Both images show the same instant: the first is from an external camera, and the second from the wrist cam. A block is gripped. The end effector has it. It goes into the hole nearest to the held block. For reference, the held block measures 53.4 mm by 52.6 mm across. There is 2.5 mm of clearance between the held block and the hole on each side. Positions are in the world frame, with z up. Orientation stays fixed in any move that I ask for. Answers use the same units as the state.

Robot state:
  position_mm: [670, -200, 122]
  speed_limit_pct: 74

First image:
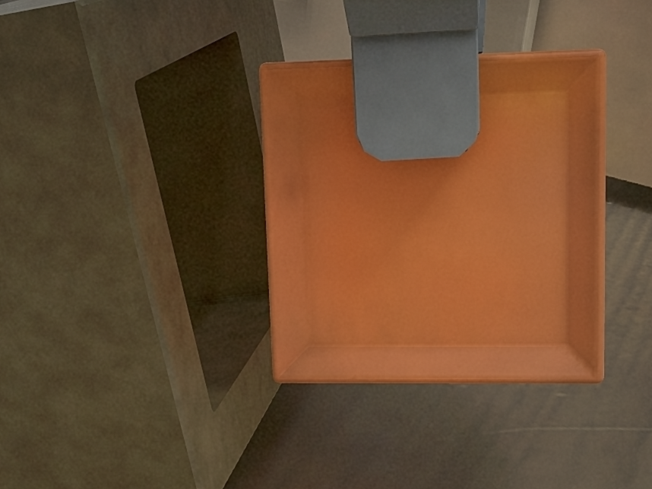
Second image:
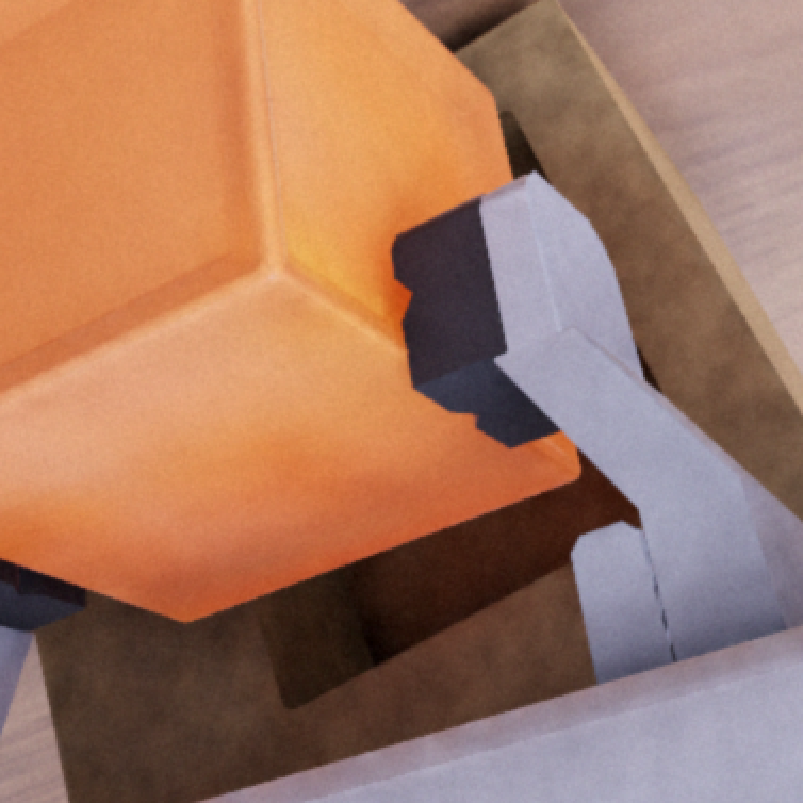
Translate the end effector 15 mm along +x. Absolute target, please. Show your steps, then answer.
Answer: Now at [670, -200, 122]
Move by [15, 0, 0]
x: 670 + 15 = 685
y: -200 + 0 = -200
z: 122 + 0 = 122
=> [685, -200, 122]
